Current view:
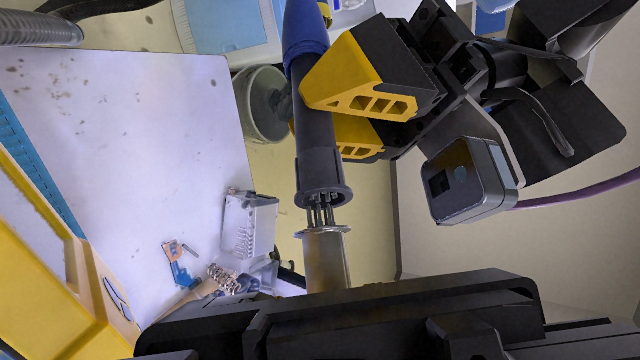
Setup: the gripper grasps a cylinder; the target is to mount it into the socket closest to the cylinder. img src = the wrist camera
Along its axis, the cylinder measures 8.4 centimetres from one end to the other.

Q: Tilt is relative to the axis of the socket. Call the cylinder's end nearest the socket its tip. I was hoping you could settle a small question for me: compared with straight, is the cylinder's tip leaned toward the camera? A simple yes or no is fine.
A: Yes
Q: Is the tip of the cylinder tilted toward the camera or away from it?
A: toward
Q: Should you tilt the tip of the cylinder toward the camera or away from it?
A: away
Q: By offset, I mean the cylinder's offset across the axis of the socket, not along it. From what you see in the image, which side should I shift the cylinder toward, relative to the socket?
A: The right
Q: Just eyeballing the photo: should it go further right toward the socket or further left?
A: It should go further right.
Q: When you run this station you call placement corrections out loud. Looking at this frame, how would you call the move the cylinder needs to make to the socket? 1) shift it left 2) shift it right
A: 2
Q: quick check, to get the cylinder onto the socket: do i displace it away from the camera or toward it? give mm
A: toward the camera, 3.6 mm
